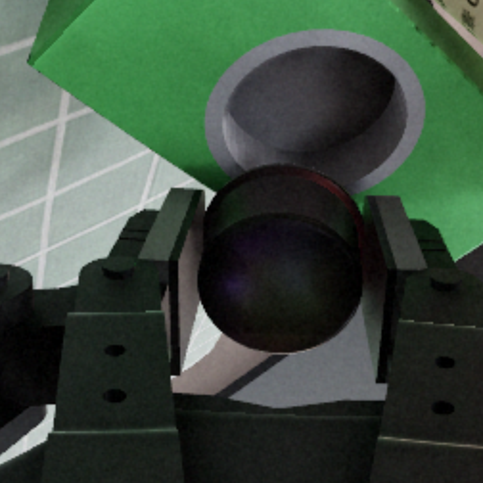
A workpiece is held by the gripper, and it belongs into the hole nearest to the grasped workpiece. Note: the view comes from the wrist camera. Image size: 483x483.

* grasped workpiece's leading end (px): x=283, y=237
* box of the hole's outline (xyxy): [223, 46, 407, 190]
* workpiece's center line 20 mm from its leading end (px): x=279, y=288
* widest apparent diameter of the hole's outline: 186 px
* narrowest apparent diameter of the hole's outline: 143 px
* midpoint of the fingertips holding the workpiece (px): x=282, y=248
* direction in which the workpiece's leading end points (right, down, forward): [0.04, -0.29, 0.96]
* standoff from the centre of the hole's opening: 7 mm
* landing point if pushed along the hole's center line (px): x=281, y=214

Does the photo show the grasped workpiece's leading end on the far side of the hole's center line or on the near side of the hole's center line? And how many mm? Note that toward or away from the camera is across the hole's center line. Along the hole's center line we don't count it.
far side, 23 mm

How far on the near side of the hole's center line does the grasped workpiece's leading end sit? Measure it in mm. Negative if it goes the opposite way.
-23

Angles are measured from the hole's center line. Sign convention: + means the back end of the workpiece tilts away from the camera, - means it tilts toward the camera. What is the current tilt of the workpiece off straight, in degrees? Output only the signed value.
-20

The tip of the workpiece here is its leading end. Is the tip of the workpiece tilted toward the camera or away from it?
away

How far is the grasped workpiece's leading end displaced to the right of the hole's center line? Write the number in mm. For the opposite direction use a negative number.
-9

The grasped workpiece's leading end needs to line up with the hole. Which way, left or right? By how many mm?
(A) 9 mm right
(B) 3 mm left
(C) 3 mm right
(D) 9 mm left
A

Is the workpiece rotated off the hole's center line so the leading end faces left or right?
right

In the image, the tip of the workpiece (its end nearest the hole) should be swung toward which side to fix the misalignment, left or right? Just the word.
left
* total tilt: 20°
